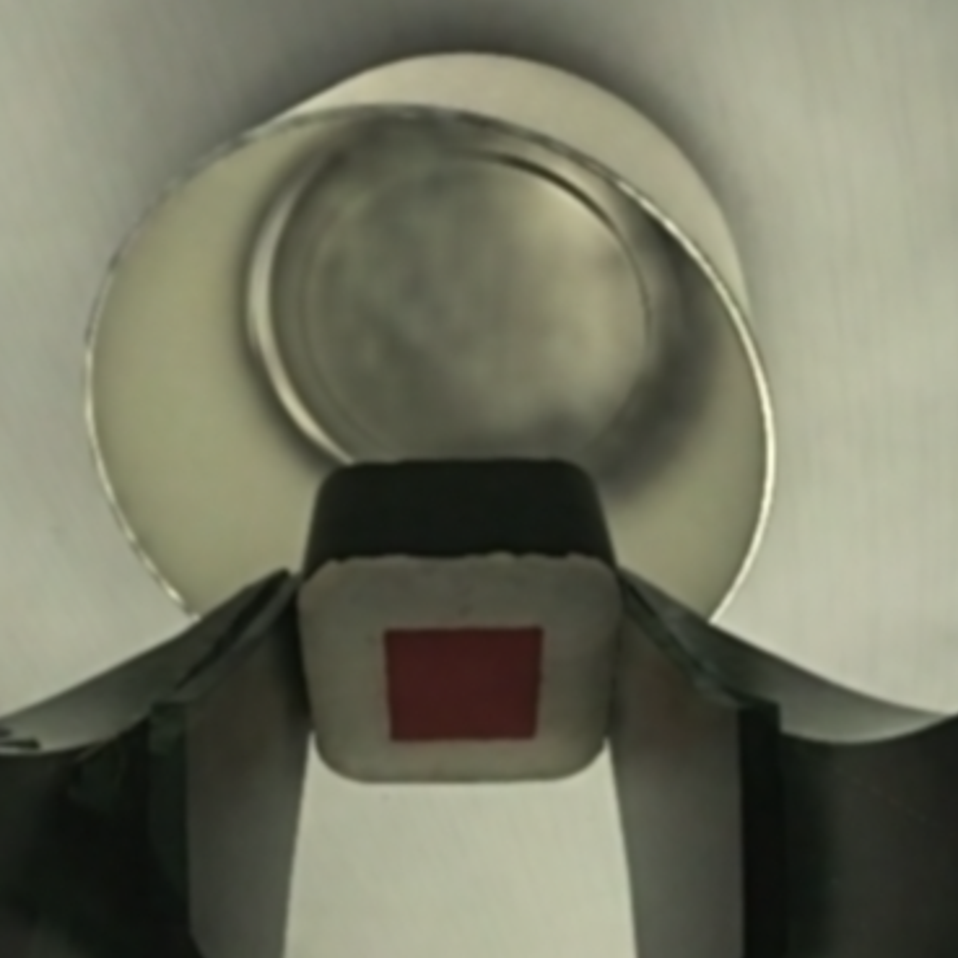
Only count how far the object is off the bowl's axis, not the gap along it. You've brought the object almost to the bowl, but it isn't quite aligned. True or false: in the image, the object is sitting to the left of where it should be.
False
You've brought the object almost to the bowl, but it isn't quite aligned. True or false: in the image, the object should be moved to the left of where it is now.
True
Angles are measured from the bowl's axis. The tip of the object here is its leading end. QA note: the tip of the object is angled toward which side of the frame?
Left
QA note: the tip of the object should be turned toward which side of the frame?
Right
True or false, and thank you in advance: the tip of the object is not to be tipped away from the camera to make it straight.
True
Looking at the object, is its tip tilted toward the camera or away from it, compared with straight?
away
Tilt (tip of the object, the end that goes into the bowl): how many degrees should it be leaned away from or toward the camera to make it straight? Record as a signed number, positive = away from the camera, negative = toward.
-4°
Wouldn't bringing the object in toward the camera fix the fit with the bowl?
Yes
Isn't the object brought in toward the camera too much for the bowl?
No
